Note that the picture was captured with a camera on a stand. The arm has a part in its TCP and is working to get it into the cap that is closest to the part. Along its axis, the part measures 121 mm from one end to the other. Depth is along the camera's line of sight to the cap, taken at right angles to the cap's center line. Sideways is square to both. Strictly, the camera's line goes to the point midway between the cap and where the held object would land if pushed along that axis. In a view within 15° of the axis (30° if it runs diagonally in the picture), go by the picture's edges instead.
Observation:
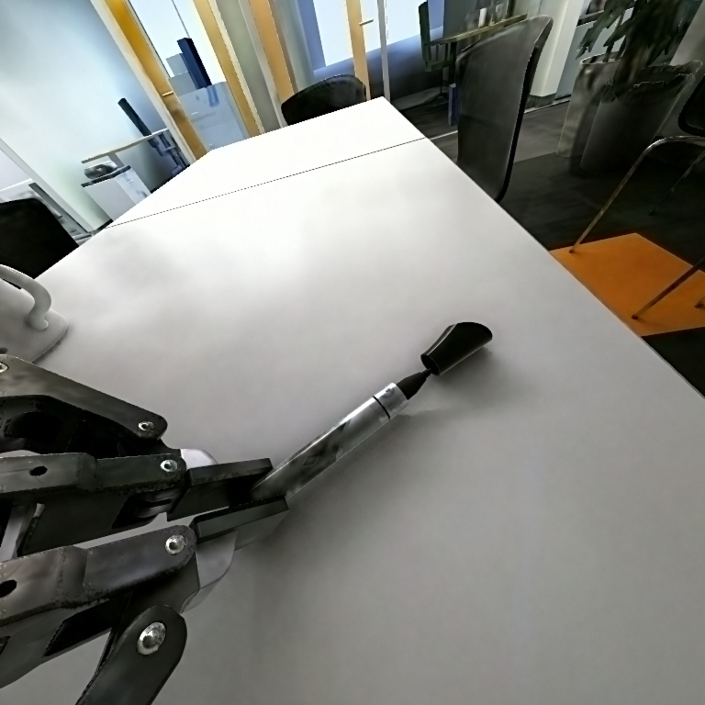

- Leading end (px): (431, 369)
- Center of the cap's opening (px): (430, 364)
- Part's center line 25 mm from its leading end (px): (397, 395)
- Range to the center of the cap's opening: 14.6 cm
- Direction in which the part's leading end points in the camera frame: [0.81, -0.55, 0.21]
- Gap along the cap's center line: 2.7 mm
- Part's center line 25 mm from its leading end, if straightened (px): (396, 395)
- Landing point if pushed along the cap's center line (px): (434, 366)
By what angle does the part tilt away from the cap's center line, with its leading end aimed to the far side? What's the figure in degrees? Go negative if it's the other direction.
1
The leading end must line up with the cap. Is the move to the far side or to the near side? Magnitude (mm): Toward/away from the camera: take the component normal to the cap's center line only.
3.3 mm to the far side
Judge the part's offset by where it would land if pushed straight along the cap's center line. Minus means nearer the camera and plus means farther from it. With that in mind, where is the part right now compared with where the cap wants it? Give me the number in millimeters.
-3.3 mm
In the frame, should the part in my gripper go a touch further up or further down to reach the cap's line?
up
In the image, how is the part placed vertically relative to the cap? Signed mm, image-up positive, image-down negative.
-2.4 mm
